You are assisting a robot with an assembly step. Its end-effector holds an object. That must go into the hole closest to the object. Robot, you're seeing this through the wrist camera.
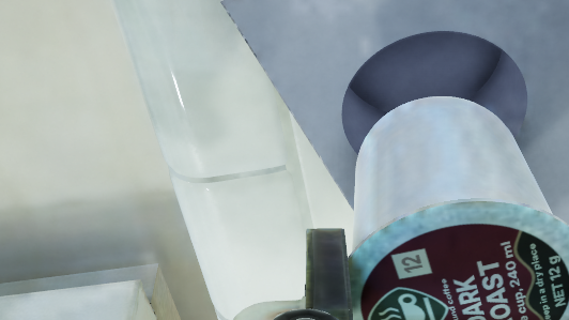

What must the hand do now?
Shift the object 2.2 mm right and 11.1 mm to the near side. Then slide it straight in.
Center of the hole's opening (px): (434, 111)
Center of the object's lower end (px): (433, 154)
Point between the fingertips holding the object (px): (454, 270)
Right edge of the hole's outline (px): (527, 91)
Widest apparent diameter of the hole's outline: 187 px
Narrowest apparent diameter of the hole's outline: 148 px
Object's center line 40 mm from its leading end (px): (459, 277)
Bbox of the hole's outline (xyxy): [341, 31, 527, 182]
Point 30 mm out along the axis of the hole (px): (453, 197)
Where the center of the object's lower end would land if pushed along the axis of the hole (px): (432, 149)
